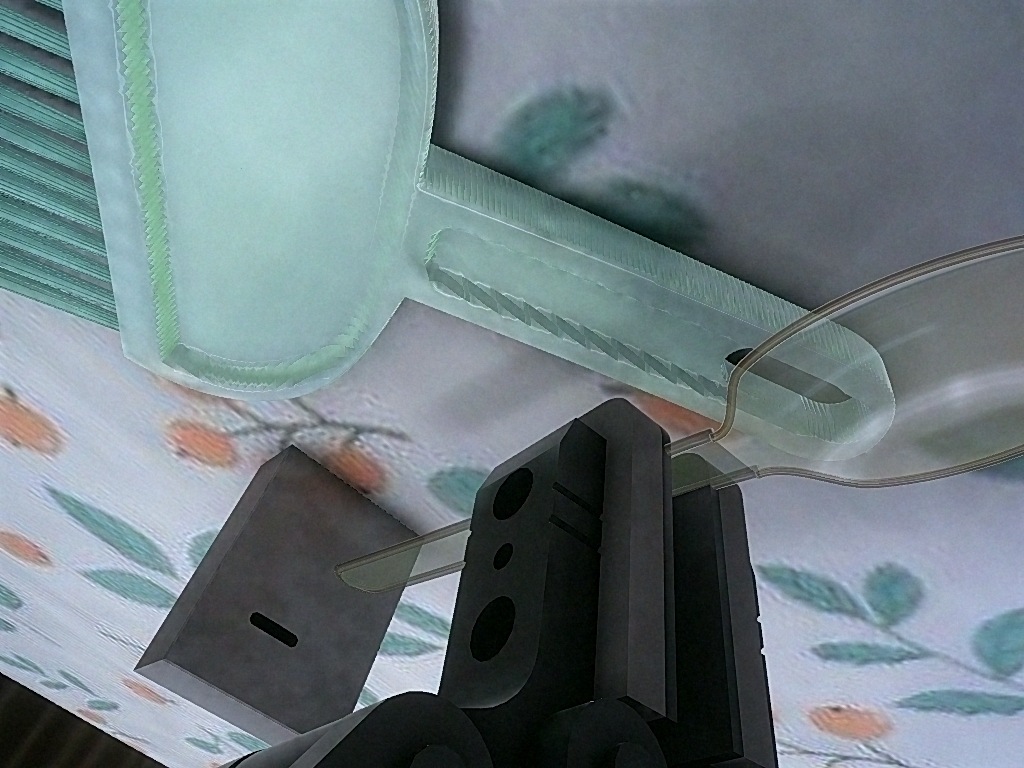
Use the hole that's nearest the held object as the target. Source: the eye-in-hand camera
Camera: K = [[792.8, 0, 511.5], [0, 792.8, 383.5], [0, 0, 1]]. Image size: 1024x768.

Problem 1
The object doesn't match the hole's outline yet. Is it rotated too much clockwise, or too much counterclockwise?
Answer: It's rotated too much counterclockwise.

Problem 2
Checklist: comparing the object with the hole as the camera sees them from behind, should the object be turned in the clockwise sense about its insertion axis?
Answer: Yes

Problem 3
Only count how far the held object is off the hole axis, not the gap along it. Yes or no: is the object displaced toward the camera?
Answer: No

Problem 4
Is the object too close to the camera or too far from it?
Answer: Too far

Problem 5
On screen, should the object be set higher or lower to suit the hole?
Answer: lower

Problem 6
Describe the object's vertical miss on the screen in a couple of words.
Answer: Too far up

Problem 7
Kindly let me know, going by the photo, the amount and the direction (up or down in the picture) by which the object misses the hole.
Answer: Up, 3.4 mm
